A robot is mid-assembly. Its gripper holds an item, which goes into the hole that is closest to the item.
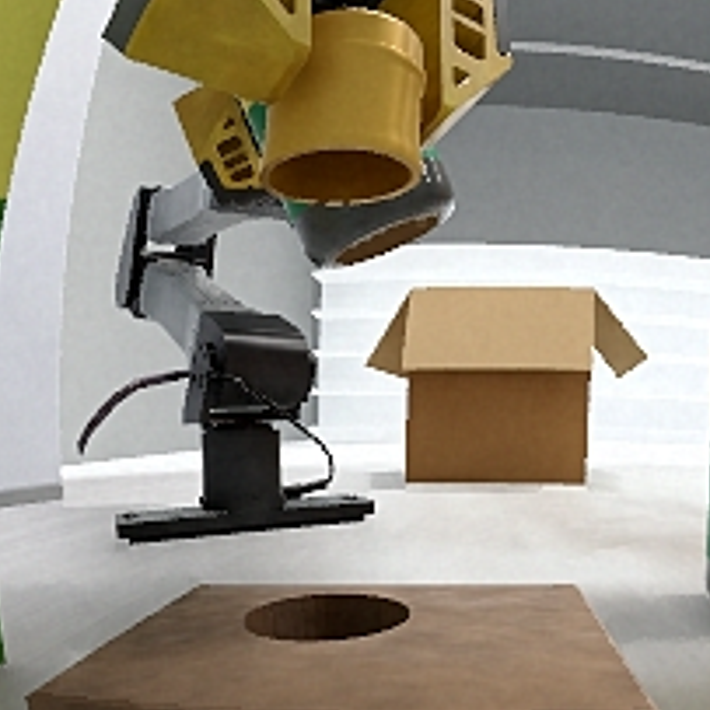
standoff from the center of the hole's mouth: 92.2 mm
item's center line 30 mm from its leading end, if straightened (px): (351, 59)
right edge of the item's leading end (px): (421, 179)
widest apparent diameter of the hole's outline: 169 px
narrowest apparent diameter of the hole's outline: 47 px
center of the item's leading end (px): (339, 178)
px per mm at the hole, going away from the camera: 1.3
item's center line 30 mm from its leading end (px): (347, 59)
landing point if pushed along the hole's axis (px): (337, 621)
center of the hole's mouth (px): (325, 614)

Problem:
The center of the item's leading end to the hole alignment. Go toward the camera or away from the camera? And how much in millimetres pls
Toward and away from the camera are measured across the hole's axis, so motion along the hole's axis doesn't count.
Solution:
Can't tell exactly from this view: probably between 2.0 mm toward and 10.0 mm away. A closer look or another angle would help.
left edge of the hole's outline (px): (241, 619)
